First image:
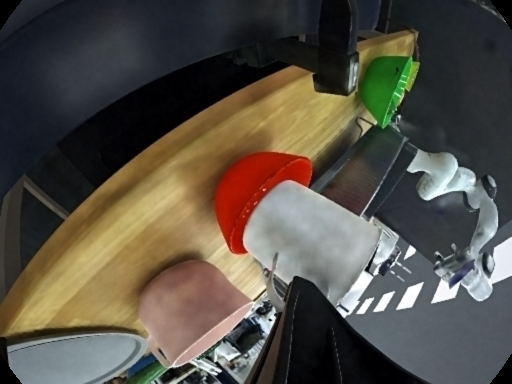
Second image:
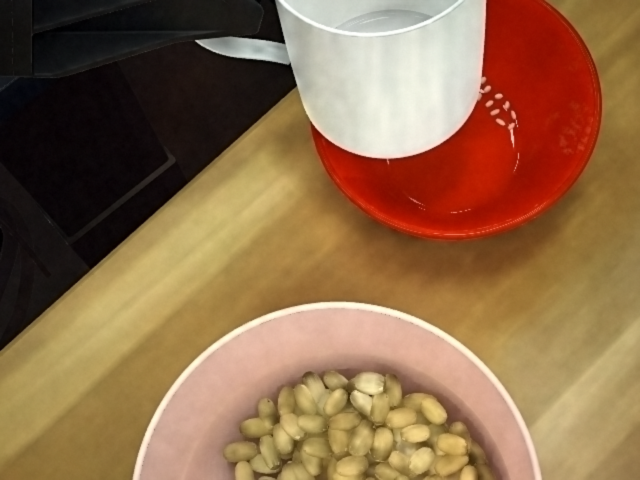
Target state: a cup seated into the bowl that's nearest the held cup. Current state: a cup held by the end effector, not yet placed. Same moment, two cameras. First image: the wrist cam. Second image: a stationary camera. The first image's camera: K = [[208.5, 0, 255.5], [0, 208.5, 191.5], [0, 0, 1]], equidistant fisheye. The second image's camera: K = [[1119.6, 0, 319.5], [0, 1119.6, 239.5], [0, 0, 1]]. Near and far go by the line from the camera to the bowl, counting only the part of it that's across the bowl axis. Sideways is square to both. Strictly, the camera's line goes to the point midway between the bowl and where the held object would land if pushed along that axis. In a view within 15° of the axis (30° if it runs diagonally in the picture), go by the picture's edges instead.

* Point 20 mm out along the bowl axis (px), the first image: (291, 223)
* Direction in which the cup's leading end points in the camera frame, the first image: [-0.74, -0.47, 0.48]

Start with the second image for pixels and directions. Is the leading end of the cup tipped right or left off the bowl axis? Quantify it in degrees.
0°
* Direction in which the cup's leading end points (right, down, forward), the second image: [0.11, 0.44, 0.89]

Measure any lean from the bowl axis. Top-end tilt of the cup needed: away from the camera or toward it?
The top end needs tilting 6° toward the camera.

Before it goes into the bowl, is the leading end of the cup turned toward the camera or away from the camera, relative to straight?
toward
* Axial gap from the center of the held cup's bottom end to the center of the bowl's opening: 7.5 mm
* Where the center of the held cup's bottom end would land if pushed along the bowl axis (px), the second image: (391, 94)
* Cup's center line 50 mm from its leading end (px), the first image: (321, 250)
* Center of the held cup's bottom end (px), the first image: (269, 215)

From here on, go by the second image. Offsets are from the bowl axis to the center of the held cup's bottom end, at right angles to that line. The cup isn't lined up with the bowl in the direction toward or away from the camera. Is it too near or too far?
Too far

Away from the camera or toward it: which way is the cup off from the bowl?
away
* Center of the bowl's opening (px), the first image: (274, 210)
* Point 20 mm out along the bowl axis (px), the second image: (452, 75)
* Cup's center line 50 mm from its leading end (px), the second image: (381, 1)
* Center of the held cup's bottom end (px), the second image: (390, 85)
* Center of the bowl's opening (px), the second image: (452, 101)
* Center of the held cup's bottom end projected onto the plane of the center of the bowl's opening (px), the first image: (263, 210)
